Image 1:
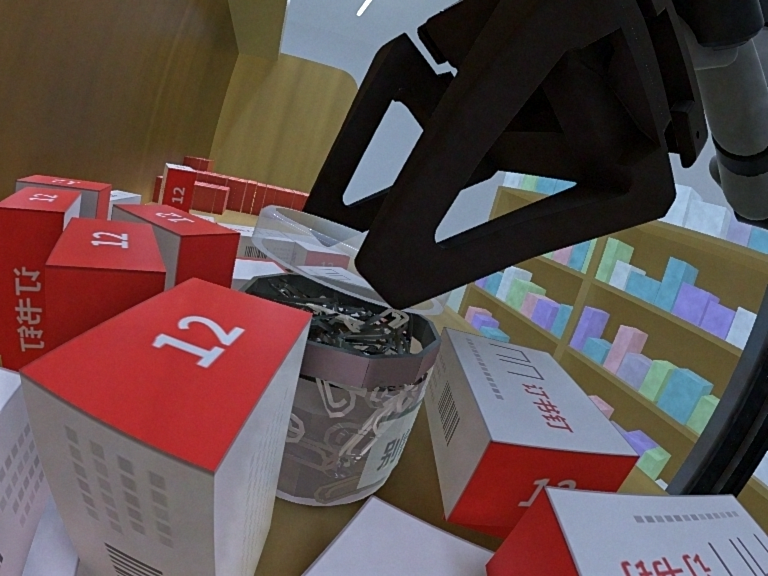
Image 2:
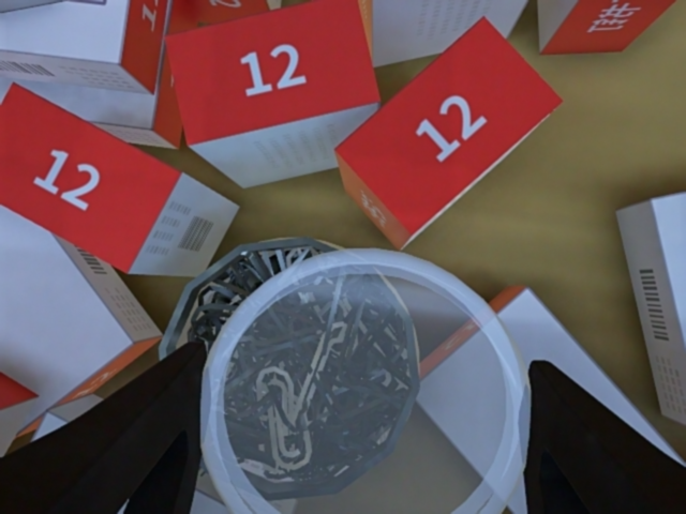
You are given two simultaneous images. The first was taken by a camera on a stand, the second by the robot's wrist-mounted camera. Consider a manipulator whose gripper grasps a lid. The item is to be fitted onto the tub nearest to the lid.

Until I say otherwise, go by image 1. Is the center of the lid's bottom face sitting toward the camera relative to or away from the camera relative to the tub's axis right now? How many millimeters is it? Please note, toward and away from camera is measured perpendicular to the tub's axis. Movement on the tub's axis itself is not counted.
15.3 mm away
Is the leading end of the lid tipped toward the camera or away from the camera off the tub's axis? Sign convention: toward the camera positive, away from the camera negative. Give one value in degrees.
3
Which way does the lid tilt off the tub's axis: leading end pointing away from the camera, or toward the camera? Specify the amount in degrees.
3° toward
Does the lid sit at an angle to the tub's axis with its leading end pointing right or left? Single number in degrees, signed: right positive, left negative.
-6
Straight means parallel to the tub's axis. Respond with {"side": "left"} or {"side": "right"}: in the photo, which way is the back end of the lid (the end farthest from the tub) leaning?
{"side": "right"}
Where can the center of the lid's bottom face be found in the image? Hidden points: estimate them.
(349, 269)
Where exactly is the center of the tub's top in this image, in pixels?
(342, 307)
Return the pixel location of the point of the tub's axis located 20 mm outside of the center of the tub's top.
(364, 225)
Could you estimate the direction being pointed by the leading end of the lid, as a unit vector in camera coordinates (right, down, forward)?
[-0.37, 0.91, 0.18]
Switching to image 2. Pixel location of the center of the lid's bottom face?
(363, 404)
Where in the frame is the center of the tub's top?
(288, 367)
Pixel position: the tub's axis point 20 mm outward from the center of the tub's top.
(272, 383)
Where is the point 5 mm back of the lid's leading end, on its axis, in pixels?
(363, 413)
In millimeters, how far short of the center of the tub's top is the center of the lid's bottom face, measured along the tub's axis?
5.7 mm
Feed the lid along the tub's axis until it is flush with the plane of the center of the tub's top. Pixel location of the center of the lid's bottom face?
(364, 399)
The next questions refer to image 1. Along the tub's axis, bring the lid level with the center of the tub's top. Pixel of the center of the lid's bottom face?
(343, 289)
